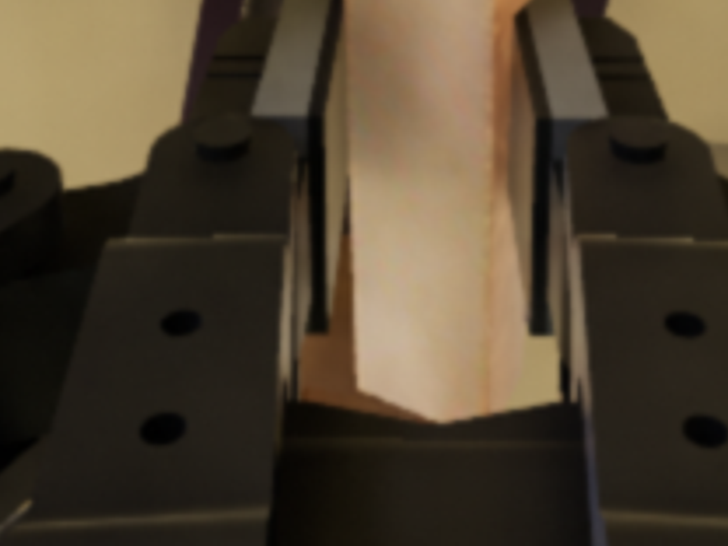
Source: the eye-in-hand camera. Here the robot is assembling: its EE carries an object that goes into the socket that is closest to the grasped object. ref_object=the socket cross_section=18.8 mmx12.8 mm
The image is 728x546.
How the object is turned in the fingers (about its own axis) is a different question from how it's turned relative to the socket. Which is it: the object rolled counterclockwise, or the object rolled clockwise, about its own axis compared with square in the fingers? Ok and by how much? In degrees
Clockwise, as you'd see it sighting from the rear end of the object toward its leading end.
clockwise, 25.7°
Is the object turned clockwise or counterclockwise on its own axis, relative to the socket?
clockwise
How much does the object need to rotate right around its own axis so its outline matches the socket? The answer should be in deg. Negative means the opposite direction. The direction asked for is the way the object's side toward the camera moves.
26.0
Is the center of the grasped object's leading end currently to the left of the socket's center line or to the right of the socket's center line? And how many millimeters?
right, 5.6 mm
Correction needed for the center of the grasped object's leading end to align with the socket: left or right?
left
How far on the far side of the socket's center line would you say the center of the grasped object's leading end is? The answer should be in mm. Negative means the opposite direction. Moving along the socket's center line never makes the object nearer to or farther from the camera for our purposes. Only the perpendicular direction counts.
7.8
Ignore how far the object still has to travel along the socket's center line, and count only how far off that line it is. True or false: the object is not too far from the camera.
False
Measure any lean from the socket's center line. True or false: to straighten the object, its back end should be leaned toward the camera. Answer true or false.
false
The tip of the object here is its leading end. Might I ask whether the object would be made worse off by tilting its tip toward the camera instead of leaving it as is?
No
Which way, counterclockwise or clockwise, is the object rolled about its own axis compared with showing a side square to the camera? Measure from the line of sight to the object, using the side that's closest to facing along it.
clockwise
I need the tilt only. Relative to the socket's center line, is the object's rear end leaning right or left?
left
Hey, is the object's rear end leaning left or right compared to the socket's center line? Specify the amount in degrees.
left, 12.8°
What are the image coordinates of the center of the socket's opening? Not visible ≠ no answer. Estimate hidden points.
[374, 438]
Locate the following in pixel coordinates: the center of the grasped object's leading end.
[440, 381]
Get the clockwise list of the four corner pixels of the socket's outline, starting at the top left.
[302, 385], [446, 416], [450, 495], [295, 462]
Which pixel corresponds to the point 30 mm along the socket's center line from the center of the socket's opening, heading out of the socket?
[440, 229]
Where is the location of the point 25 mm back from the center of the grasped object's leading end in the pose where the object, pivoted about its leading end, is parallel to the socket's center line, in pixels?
[495, 211]
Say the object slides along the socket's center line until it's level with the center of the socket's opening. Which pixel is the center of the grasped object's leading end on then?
[429, 413]
